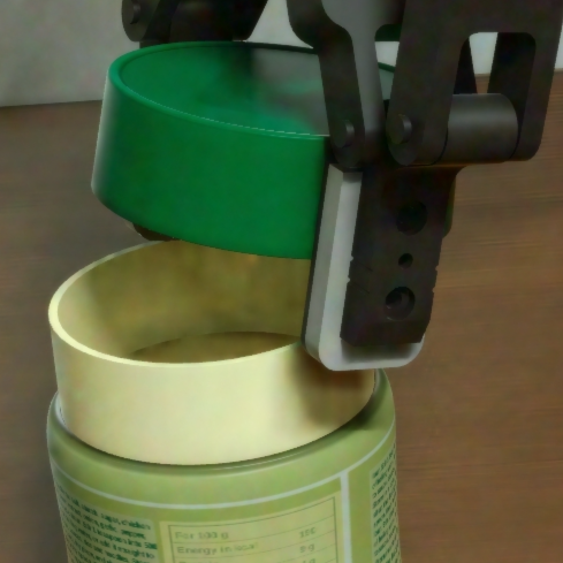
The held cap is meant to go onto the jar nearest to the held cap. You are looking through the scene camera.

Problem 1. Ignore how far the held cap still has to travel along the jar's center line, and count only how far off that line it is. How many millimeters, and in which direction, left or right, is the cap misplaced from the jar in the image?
14 mm, right
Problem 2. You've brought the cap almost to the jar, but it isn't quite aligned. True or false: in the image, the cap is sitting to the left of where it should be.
False
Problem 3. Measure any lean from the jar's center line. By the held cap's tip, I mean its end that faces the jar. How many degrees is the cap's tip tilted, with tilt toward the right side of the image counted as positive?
-12°
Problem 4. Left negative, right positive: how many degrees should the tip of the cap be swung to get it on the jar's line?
12°
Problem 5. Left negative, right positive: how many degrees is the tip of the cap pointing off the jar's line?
-12°
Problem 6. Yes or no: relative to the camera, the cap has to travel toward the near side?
No
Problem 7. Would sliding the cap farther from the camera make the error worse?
No
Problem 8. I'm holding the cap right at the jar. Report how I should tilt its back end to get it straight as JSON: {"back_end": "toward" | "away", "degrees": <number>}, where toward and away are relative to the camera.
{"back_end": "toward", "degrees": 6}
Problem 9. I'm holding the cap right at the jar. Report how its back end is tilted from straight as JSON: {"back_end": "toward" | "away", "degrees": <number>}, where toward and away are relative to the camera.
{"back_end": "away", "degrees": 6}
